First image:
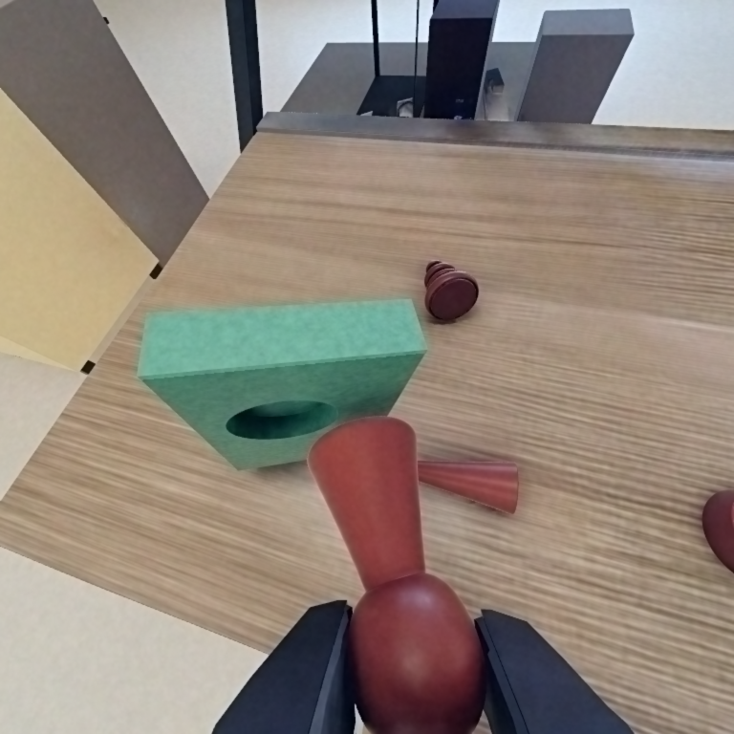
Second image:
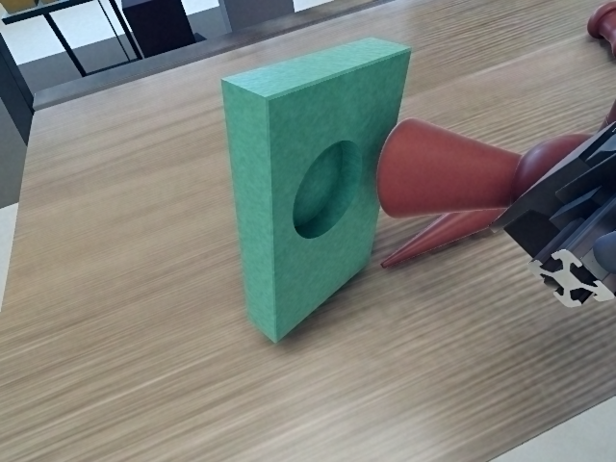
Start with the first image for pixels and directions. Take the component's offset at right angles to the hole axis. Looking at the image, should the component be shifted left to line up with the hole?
Yes

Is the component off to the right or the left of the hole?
It's off to the right.

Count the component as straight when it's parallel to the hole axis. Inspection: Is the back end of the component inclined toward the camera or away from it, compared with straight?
The back end is inclined 16° toward the camera.

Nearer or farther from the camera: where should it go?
farther

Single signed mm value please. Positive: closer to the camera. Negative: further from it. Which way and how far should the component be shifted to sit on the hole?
-3.6

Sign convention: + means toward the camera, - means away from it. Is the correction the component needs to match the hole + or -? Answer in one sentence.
The correction is -.
